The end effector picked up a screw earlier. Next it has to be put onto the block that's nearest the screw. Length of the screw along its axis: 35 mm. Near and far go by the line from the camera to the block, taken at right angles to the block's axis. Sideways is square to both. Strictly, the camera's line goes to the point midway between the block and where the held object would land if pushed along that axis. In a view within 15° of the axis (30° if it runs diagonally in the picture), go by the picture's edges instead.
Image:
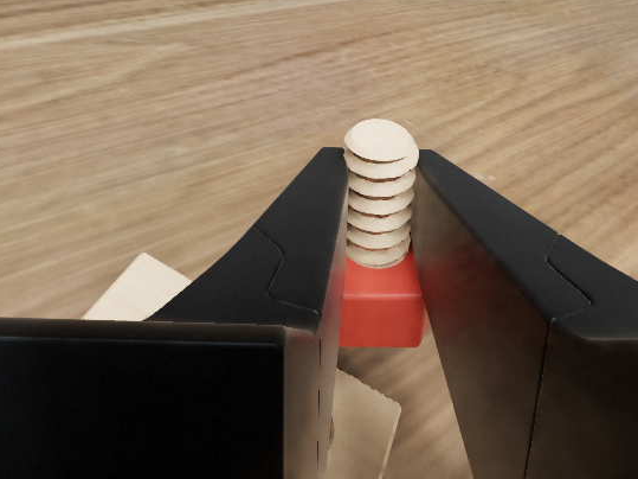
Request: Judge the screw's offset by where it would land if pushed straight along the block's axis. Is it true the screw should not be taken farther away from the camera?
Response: Yes
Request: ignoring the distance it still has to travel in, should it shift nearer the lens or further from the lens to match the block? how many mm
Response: nearer the lens, 18 mm
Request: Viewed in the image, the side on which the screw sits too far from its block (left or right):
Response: Right
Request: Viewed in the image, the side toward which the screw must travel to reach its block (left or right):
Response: Left
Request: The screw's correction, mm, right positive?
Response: -18 mm
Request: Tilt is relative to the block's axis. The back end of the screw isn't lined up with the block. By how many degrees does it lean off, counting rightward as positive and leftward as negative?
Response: -14°
